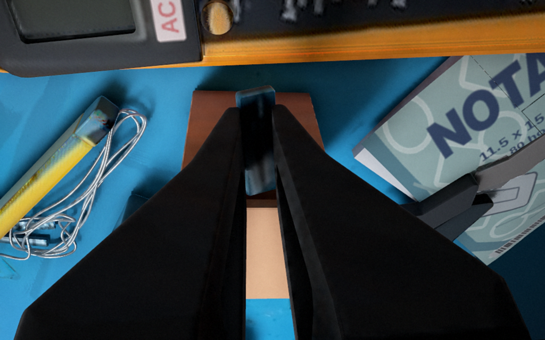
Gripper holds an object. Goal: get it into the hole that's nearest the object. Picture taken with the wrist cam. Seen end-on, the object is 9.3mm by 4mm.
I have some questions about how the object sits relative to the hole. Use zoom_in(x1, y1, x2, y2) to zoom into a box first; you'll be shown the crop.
zoom_in(170, 80, 360, 270)
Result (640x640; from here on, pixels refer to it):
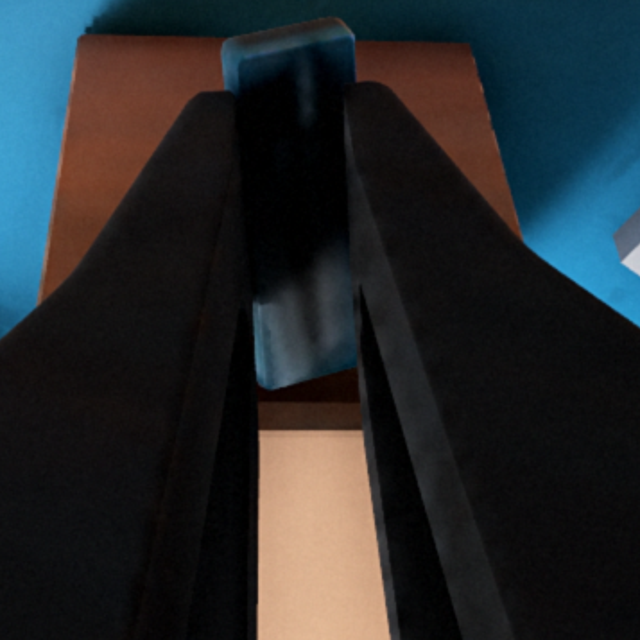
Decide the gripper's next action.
Swing the object's rear end 5° right, pivoting on its leading end. Turn it 18° clockwise, as seen from its rear end. Shift the object 3.0 mm away from the camera. Then slide it straight in.
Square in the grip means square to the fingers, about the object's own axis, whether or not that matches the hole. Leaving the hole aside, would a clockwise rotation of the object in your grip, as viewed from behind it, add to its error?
No
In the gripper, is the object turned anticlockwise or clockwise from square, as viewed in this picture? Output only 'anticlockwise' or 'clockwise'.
anticlockwise
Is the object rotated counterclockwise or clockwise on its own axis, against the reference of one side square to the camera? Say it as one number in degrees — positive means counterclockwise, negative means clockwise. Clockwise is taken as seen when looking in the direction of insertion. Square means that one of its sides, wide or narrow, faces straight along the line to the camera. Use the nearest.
19
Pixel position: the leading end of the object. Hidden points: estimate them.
[309, 368]
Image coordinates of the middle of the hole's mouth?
[312, 373]
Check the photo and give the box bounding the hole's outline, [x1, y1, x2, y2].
[234, 346, 392, 402]
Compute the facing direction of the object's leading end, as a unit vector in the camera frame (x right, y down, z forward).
[0.04, 0.82, 0.57]
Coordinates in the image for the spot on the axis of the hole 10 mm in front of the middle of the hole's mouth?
[318, 273]
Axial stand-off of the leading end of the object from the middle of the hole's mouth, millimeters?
2.9 mm
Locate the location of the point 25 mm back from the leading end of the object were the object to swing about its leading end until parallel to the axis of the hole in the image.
[324, 88]
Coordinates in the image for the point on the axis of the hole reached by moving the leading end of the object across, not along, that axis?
[314, 345]
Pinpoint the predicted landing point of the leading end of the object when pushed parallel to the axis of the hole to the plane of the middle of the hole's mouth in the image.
[307, 396]
